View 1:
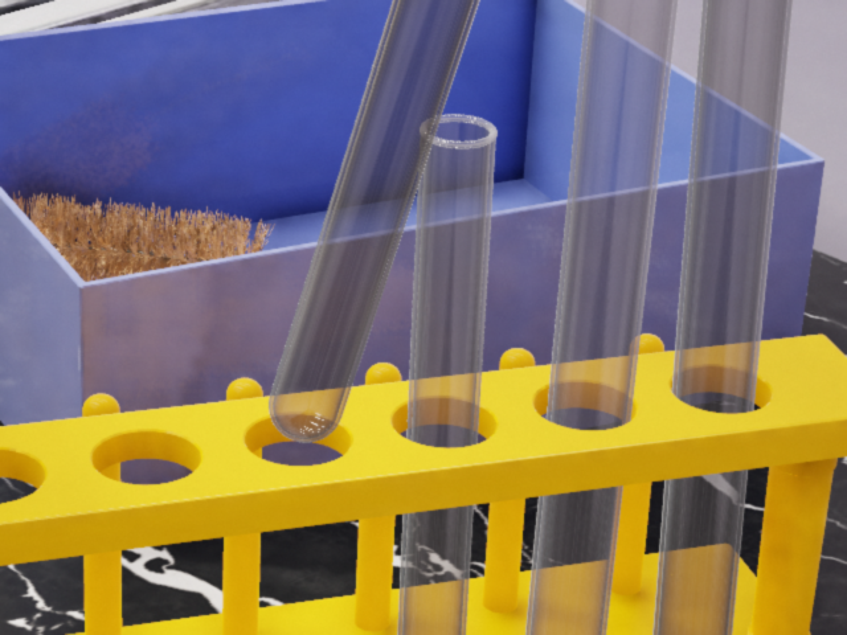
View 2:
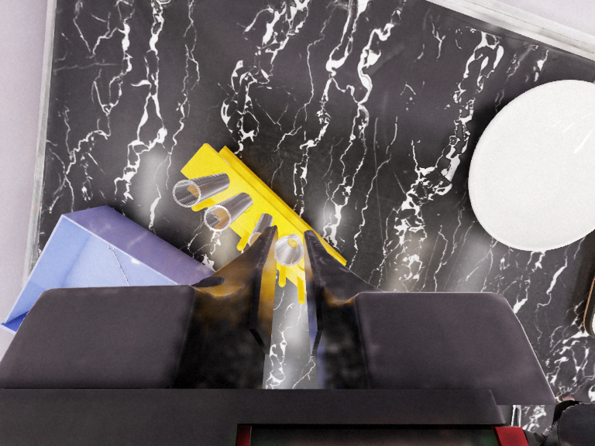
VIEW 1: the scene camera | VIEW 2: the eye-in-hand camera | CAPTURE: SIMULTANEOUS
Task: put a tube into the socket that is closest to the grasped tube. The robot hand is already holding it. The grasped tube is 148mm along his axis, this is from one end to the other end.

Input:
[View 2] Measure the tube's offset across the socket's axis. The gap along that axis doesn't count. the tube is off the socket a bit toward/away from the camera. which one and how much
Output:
toward, 4.1 mm
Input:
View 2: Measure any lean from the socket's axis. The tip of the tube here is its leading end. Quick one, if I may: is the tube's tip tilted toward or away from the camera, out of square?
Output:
Away
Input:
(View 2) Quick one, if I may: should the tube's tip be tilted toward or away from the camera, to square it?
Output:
Toward
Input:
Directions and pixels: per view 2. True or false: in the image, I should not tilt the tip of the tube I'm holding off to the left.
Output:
False
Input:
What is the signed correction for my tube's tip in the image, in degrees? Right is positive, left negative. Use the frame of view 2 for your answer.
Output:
-2°
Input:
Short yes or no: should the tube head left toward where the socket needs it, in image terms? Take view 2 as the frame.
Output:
Yes
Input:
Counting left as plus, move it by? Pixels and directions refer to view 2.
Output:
8.0 mm
